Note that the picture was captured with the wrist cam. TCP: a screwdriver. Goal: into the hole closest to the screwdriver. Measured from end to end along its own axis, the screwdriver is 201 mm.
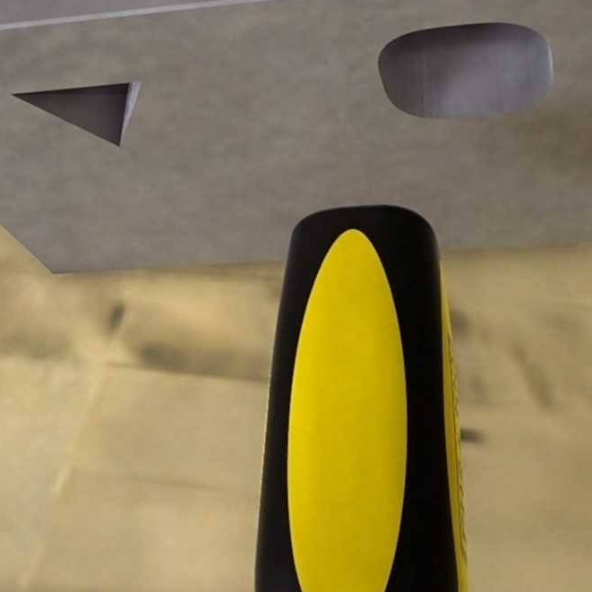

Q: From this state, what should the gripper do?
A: Swing the screwdriver's back end 4° away from the viewer, pivoting on its leading end. Move the screwdriver 16.7 mm to the right and 4.6 mm toward the viewer. Then push it straight in.
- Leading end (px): (366, 229)
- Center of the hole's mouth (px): (465, 74)
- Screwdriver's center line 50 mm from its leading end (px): (362, 571)
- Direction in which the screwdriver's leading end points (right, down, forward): [0.04, -0.79, 0.61]
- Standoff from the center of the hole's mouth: 25.7 mm
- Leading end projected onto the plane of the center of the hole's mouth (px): (366, 91)
